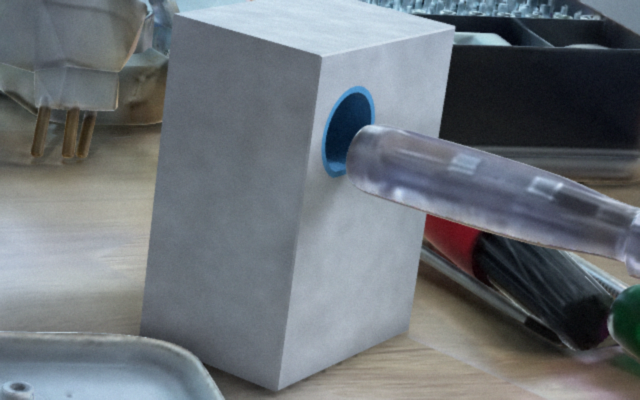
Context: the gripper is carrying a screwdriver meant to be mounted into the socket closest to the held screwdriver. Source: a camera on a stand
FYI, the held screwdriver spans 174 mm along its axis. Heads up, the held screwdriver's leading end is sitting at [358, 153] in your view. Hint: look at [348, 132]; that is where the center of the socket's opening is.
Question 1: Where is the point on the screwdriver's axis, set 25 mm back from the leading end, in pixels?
[448, 181]
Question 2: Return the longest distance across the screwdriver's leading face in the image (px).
62 px
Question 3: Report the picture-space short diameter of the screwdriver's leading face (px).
31 px
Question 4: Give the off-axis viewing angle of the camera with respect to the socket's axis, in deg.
60°
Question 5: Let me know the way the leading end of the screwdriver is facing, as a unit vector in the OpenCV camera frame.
[-0.81, -0.26, 0.52]
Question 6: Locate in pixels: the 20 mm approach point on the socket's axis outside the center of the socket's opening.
[420, 154]
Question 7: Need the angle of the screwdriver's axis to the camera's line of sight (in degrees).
60°
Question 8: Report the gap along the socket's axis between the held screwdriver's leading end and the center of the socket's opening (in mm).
3.5 mm
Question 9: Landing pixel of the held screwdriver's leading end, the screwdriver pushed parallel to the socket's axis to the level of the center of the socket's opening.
[346, 149]
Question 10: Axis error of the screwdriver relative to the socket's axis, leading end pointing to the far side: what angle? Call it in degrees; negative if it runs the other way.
1
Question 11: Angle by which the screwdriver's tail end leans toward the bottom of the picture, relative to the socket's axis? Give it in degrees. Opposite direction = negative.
0
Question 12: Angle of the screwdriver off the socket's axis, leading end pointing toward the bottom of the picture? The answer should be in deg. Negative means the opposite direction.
0
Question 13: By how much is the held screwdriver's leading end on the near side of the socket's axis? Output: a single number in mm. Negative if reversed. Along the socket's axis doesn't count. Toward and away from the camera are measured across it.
-1.3
